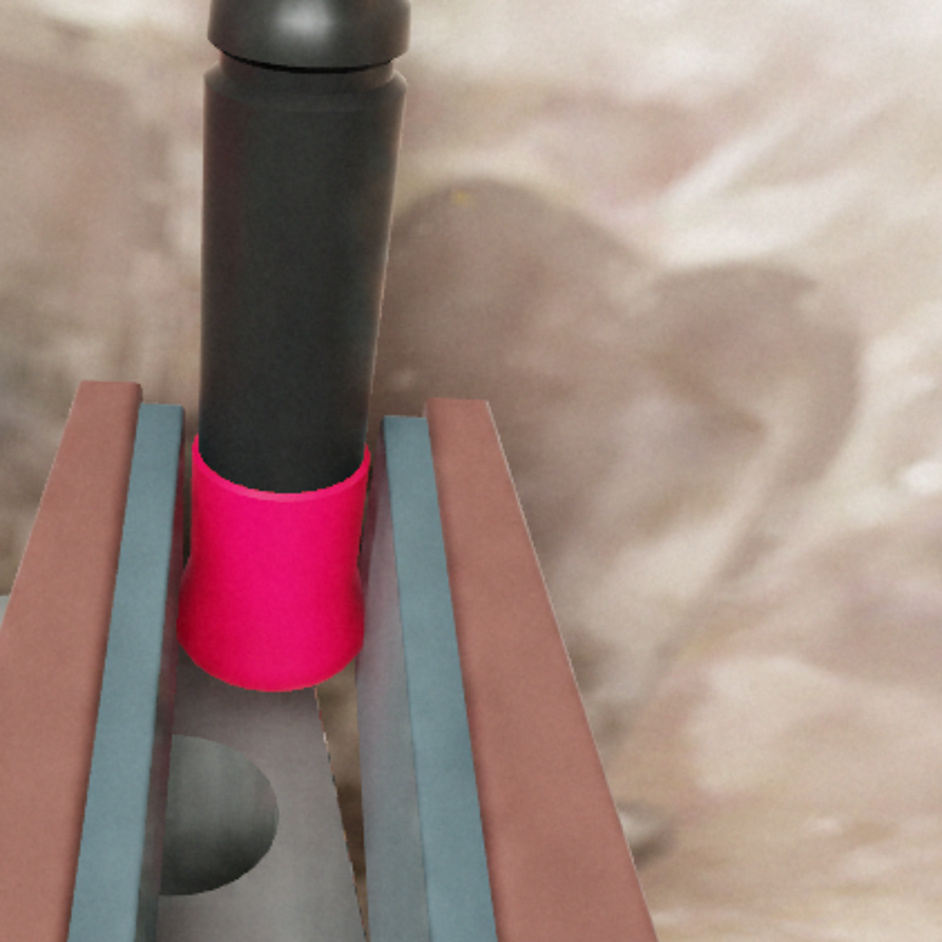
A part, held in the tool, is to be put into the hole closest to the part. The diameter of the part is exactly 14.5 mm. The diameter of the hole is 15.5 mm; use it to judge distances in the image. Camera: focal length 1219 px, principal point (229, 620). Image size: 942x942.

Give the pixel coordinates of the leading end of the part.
(269, 629)
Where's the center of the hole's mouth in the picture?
(172, 810)
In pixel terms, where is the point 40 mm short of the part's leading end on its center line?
(307, 57)
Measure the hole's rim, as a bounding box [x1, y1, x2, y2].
[64, 735, 278, 895]
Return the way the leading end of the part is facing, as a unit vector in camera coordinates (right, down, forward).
[-0.03, 0.77, 0.64]
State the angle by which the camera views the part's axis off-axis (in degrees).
50°
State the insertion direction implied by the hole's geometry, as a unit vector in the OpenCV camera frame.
[-0.04, 0.78, 0.63]
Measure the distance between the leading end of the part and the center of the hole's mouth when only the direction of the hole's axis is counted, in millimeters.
9.4 mm
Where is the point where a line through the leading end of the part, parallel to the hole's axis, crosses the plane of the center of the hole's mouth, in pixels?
(262, 720)
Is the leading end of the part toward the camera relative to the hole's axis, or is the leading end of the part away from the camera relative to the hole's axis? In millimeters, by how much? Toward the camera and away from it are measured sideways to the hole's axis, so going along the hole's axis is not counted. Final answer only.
Away, 9.8 mm
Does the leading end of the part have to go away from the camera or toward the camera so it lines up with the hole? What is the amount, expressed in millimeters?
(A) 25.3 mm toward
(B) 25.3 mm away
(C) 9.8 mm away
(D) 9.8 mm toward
D
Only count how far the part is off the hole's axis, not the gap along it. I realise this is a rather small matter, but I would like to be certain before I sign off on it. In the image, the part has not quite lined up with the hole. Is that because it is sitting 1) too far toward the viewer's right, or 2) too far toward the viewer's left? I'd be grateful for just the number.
1
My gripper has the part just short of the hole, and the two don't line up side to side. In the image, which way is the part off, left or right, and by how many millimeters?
Right, 6.5 mm
